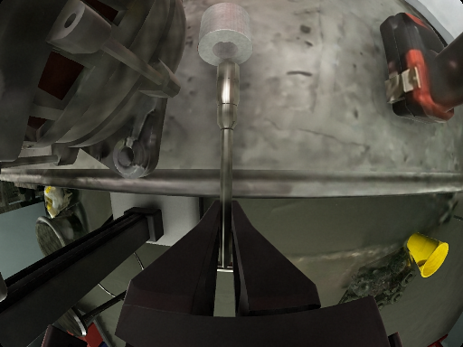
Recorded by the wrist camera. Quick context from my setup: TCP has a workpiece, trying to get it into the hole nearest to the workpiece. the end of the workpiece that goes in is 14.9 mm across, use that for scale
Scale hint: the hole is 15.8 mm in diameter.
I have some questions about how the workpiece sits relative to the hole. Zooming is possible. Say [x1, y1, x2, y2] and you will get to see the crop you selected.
[150, 10, 280, 140]
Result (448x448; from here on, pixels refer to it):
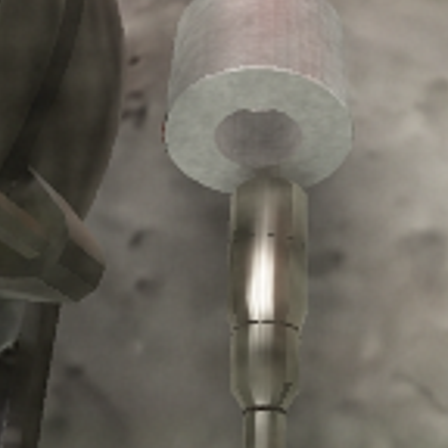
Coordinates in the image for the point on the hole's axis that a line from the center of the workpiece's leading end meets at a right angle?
[258, 144]
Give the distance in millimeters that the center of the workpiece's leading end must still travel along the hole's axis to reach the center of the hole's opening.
1.6 mm
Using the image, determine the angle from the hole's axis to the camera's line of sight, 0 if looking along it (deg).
44 degrees
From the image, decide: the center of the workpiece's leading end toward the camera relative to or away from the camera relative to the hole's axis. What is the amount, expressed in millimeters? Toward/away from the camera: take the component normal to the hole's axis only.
away, 14.6 mm
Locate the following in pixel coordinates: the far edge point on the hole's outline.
[258, 167]
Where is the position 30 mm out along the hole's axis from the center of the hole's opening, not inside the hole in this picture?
[256, 267]
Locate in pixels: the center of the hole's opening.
[258, 138]
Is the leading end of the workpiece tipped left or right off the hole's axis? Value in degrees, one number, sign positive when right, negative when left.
+1
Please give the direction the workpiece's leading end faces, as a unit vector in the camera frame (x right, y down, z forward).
[0.01, -1.00, 0.03]
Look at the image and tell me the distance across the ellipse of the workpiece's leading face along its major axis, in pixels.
76 px
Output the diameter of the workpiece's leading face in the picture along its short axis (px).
39 px
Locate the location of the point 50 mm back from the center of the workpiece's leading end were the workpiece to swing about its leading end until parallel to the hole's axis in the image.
[269, 425]
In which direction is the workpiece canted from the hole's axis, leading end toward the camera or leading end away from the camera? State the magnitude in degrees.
toward, 8 degrees
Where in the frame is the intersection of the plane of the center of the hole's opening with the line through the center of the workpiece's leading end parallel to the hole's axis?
[269, 189]
